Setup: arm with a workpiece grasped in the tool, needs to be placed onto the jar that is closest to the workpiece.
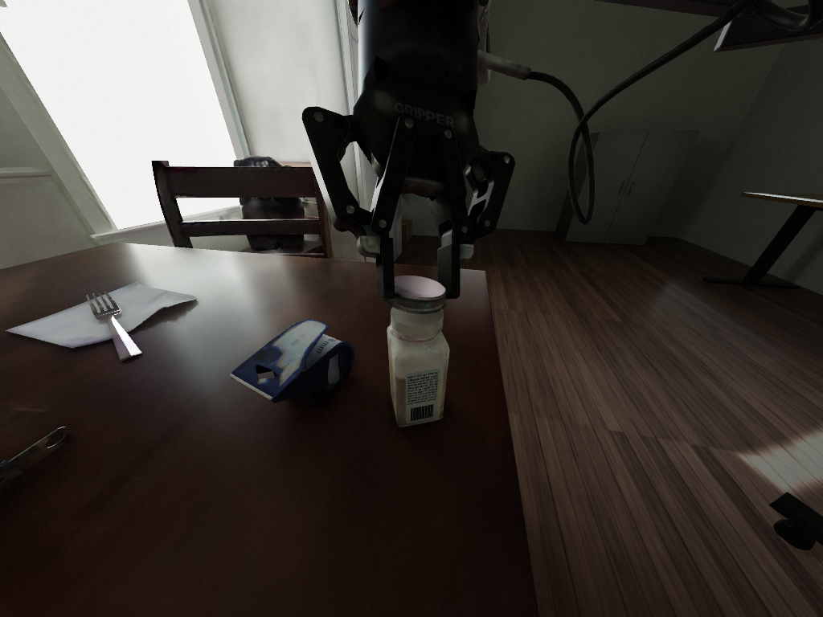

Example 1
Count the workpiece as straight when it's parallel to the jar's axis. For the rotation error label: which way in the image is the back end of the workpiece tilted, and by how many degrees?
Right, 7°

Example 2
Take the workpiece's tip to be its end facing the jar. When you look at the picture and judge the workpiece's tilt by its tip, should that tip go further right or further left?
The tip should go further right.

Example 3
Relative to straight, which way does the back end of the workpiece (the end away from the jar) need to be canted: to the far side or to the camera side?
Camera side

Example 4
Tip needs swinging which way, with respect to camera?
Away from the camera.

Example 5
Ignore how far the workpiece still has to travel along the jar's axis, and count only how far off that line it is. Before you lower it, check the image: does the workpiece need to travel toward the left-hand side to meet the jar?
No
